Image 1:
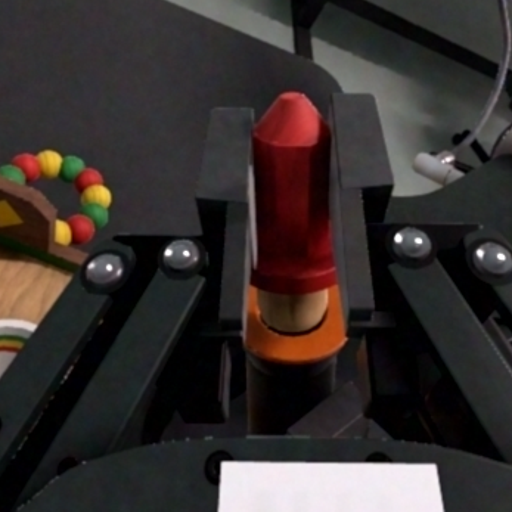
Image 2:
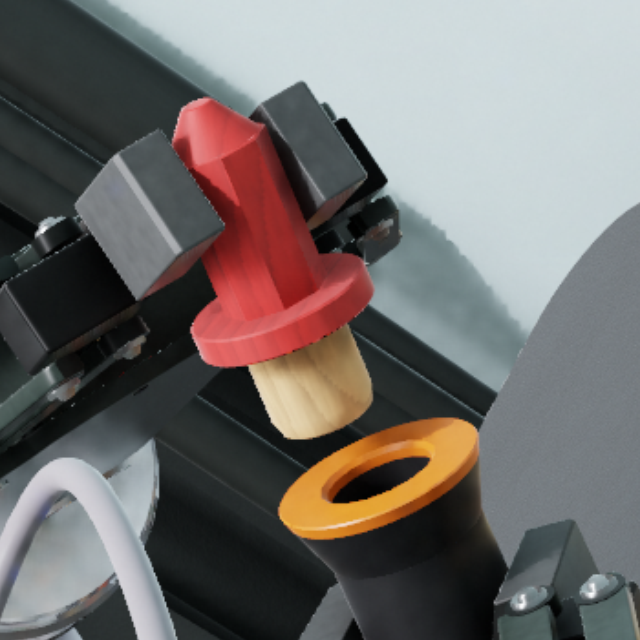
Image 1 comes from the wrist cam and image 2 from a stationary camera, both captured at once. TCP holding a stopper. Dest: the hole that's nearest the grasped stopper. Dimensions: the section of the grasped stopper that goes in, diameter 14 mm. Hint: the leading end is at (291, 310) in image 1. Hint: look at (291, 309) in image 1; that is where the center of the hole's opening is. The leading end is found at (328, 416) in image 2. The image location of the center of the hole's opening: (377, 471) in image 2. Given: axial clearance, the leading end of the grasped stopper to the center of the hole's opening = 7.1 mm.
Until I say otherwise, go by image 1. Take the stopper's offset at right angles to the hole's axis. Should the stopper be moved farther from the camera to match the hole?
Yes
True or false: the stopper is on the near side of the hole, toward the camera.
True
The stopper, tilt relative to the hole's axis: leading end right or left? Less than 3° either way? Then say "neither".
neither
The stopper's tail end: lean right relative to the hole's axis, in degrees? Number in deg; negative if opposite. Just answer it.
-1
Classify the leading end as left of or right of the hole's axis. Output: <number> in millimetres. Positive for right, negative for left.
0
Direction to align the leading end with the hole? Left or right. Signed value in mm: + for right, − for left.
0
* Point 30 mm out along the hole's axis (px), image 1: (294, 192)
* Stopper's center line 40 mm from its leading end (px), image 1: (292, 126)
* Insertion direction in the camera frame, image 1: [0.00, 0.89, 0.45]
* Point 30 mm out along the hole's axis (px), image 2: (287, 267)
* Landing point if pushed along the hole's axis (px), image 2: (348, 463)
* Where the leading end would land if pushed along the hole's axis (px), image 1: (291, 336)
